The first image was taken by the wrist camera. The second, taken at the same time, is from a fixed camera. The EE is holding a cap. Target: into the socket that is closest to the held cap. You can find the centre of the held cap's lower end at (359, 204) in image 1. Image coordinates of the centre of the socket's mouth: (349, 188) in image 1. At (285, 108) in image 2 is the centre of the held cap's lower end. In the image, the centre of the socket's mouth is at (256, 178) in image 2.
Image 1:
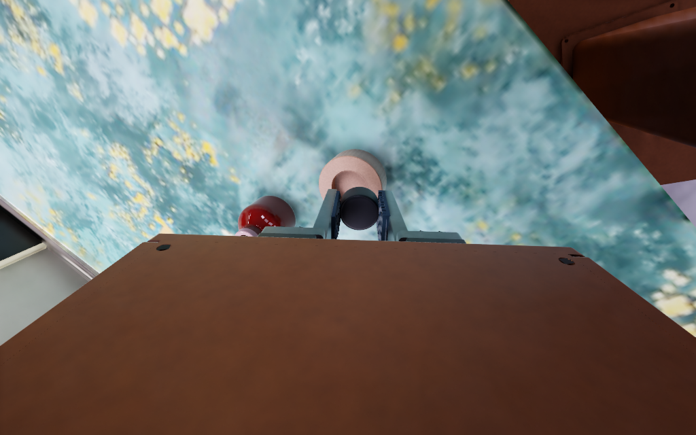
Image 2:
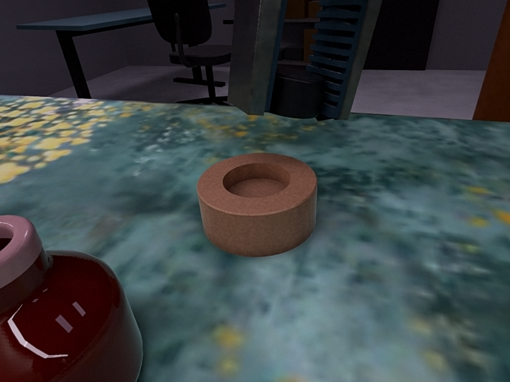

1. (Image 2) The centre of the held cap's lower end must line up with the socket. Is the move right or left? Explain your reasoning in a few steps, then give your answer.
Leading end at (285, 108), socket at (256, 178)
Gap along the axis ≈ 27.7 mm
Pushed straight in, it lands at (286, 170)
Its miss has a component of 30.1 px right
Scale that way ≈ 2.31 px/mm
Offset = 30.1 / 2.31 = 13.0 mm
So: left
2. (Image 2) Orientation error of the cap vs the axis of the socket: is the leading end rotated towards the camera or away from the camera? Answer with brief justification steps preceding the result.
If it were straight, the cap would be seen about 71° from end-on
It's seen about 77° from end-on
Its rear end leans 77 - 71 = 6° away from the camera, so its leading end points towards the camera
So: towards
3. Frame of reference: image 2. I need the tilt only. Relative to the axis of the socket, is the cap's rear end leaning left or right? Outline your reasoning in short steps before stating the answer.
Leading end at (285, 108)
10 mm back along its center line: (291, 83)
If it were straight, that would be at (285, 83)
The difference has a component of 5.7 px right
At about 2.63 px/mm, that's 5.7 / 2.63 = 2.2 mm
Its rear end leans asin(2.2 / 10) = 13° that way, so its leading end points left
So: right
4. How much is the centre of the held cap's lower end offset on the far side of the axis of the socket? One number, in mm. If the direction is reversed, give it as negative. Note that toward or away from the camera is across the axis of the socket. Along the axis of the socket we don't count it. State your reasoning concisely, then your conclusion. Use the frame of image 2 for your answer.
Image 2: leading end at (285, 108), socket at (256, 178)
Image 1: leading end at (359, 204), socket at (349, 188)
Let g be the gap along the axis, d the offset away from image 2's camera, and s the offset to the right in image 2
s ≈ 13.0 mm
In image 2 it looks 26.9 mm out along the axis: 0.86 g + 0.5 d - 0.03 s = 26.9
In image 1 it looks 4.4 mm out along the axis: 0.44 g - 0.88 d - 0.15 s = 4.4
Solving: g = 27.8 mm, d = 6.7 mm
So: 6.7
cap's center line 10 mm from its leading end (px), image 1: (359, 211)
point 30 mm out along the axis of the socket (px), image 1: (337, 204)
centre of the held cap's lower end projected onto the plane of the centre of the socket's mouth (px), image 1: (368, 189)
